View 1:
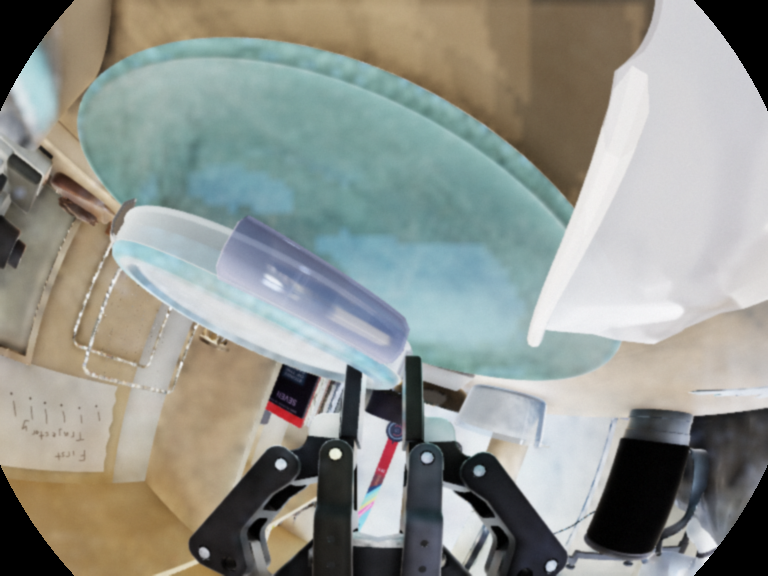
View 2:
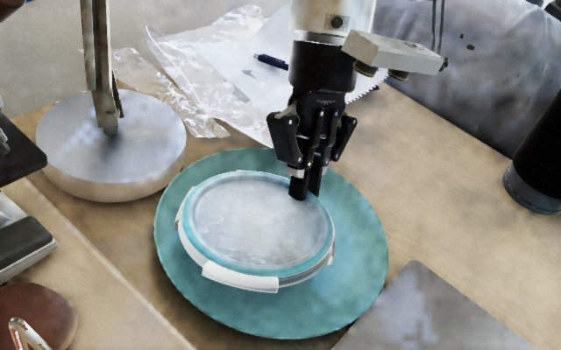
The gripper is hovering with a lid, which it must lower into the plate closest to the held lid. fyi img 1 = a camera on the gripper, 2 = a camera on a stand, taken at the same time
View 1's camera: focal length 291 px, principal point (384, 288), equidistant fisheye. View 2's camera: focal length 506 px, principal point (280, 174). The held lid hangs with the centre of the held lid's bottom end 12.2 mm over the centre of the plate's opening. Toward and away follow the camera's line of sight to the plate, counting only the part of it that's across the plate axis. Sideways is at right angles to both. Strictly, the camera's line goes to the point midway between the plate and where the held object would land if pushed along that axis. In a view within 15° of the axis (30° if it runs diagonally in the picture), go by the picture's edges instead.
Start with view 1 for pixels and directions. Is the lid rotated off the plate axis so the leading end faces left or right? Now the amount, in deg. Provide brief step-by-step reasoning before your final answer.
Leading end at (259, 301)
20 mm back along its center line: (244, 334)
If it were straight, that would be at (244, 335)
The difference has a component of 0.3 px right
At about 1.85 px/mm, that's 0.3 / 1.85 = 0.2 mm
Its back end leans asin(0.2 / 20) = 1° that way, so its leading end points left
Answer: Left, 1°
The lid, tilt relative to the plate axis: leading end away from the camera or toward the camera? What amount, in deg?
Away, 8°
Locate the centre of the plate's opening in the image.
(318, 300)
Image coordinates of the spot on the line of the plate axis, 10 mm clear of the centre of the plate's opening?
(310, 318)
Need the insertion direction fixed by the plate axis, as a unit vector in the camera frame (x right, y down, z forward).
[0.35, -0.89, 0.29]
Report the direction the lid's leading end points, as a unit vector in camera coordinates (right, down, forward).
[0.28, -0.86, 0.42]
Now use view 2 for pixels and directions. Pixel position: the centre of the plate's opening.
(276, 228)
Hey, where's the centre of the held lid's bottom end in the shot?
(255, 230)
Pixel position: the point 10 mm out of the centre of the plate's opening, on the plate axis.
(278, 223)
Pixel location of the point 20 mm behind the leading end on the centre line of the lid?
(258, 217)
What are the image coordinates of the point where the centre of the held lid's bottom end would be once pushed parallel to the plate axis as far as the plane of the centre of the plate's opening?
(253, 237)
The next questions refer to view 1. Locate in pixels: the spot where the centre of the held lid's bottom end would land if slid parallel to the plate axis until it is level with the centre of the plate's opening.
(269, 280)
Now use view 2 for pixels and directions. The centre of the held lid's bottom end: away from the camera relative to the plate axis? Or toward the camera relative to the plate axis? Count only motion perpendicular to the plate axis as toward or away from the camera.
Toward
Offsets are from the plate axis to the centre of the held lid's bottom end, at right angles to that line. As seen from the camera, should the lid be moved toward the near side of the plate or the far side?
far
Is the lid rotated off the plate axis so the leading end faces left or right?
Right
